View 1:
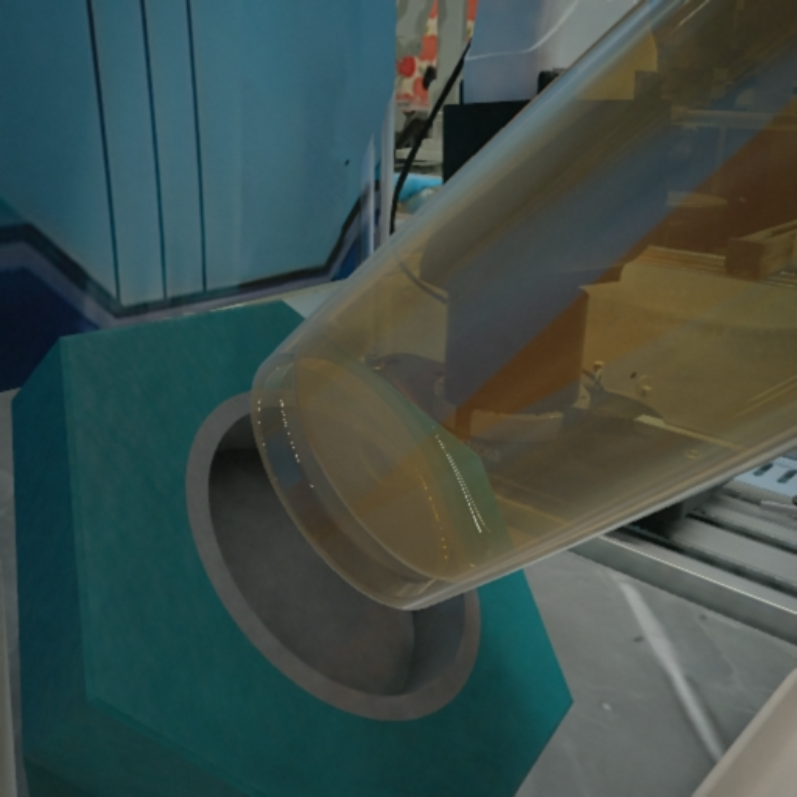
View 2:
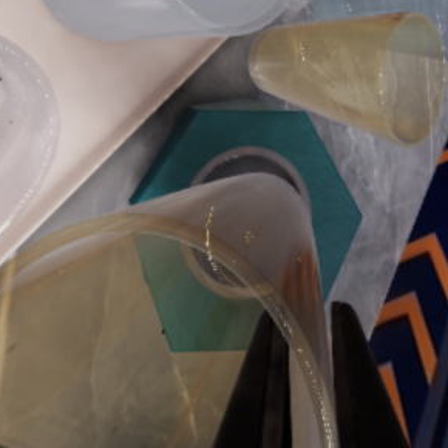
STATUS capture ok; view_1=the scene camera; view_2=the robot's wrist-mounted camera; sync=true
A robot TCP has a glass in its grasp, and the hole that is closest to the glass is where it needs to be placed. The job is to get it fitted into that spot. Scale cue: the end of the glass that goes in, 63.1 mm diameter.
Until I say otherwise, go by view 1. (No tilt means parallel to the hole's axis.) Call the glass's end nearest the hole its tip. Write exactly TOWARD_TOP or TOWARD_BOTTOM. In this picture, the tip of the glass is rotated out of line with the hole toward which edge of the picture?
TOWARD_TOP

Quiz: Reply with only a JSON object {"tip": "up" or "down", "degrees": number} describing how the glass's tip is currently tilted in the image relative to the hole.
{"tip": "up", "degrees": 6}

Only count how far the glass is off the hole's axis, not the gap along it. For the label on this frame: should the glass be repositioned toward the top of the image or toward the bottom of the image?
Bottom

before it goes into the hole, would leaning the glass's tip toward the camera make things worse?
yes

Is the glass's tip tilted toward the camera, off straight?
Yes.

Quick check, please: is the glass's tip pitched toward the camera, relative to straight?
Yes
